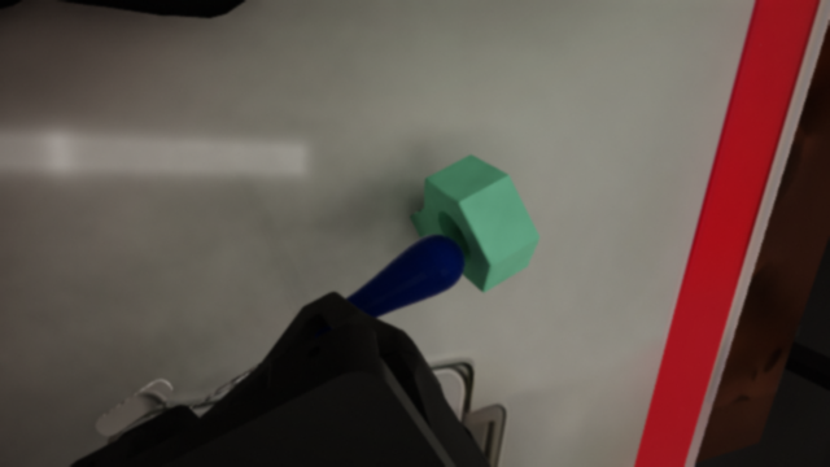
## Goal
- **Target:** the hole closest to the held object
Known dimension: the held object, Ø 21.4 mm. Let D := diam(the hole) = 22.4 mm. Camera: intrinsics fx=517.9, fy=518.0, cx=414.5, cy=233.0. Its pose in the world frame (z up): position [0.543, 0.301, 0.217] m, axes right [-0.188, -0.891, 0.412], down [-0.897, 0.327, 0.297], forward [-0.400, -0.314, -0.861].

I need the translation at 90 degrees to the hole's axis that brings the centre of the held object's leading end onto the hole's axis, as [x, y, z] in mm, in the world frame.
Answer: [-1.3, -0.2, -12.0]
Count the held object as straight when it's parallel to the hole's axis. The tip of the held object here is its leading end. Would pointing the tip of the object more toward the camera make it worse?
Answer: Yes
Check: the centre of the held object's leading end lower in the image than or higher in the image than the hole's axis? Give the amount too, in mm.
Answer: Lower, 4.9 mm
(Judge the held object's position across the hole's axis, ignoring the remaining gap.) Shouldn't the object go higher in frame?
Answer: Yes
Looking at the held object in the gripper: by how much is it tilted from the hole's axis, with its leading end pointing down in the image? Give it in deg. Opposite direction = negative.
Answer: -1
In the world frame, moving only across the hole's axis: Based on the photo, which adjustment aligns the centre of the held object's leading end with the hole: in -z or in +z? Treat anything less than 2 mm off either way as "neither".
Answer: -z
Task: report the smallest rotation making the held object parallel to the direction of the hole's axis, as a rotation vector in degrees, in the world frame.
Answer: [10, 2, -8]
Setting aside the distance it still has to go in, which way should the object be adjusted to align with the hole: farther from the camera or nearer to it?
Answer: Farther
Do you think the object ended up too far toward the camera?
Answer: Yes
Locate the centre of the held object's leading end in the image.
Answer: (460,247)
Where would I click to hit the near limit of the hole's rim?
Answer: (461,231)
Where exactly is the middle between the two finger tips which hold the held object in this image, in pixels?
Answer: (330,315)
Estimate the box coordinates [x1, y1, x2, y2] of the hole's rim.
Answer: [438, 211, 470, 262]
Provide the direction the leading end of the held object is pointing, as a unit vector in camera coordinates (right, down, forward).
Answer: [0.86, -0.51, 0.03]
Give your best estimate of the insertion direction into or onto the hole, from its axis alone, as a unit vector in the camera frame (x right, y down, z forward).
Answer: [0.85, -0.47, 0.24]
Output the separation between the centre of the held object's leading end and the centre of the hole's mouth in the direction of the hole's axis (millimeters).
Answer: 3.3 mm
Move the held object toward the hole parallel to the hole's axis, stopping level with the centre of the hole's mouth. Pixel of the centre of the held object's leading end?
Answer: (468,243)
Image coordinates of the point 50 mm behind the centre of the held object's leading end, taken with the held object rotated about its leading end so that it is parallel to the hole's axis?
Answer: (340,316)
